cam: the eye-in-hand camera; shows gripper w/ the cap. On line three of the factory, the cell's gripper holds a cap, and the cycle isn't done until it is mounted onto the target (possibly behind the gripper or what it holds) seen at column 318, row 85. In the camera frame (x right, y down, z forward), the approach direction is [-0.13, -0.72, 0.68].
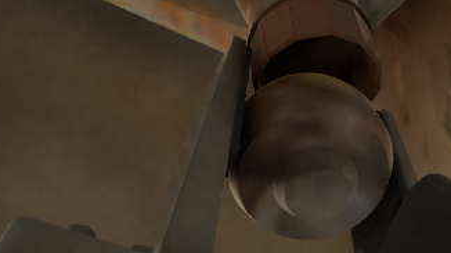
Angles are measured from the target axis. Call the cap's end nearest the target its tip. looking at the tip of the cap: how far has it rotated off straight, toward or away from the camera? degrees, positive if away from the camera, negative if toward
+19°
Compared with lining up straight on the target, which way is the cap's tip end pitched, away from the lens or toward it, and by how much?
Away from the lens, 19°
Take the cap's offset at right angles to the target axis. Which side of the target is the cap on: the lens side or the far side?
the far side
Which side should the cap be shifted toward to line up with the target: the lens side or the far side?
the lens side
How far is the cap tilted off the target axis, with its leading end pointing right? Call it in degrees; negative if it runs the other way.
-3
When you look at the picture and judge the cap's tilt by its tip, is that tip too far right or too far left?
The tip is too far left.
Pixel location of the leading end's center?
(304, 140)
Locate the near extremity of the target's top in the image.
(309, 32)
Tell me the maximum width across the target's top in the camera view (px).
130 px
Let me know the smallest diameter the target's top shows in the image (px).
97 px
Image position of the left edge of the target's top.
(253, 98)
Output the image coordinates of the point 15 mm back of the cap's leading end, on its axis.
(311, 168)
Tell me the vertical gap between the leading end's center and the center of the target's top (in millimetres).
10.7 mm
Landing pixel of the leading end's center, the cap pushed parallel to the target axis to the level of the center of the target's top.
(300, 114)
